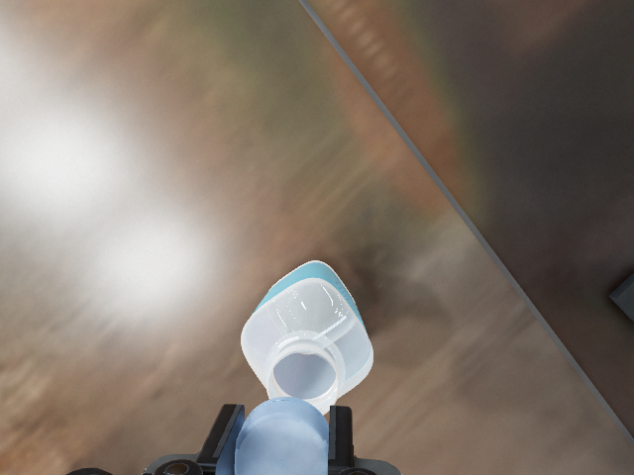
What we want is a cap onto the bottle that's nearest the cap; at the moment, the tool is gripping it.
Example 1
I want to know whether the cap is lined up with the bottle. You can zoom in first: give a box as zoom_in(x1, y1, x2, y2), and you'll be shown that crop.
zoom_in(210, 265, 420, 475)
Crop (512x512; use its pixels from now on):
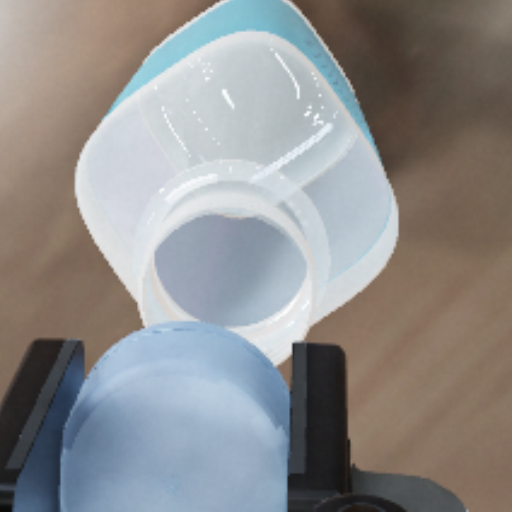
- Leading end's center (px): (185, 432)
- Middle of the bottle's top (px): (226, 294)
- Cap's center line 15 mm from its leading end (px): (174, 482)
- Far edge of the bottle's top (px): (215, 382)
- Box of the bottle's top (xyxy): [137, 206, 316, 382]
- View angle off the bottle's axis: 20°
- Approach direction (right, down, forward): [0.01, -0.05, 1.00]
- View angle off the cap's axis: 23°
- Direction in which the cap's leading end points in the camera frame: [0.03, 0.02, 1.00]
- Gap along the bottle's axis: 14.7 mm
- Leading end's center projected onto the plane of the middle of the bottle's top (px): (193, 385)
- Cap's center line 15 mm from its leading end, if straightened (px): (176, 490)
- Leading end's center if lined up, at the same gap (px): (222, 333)
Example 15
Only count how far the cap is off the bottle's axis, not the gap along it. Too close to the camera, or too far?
Too far.
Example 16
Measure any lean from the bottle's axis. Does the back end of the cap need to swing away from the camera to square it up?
Yes
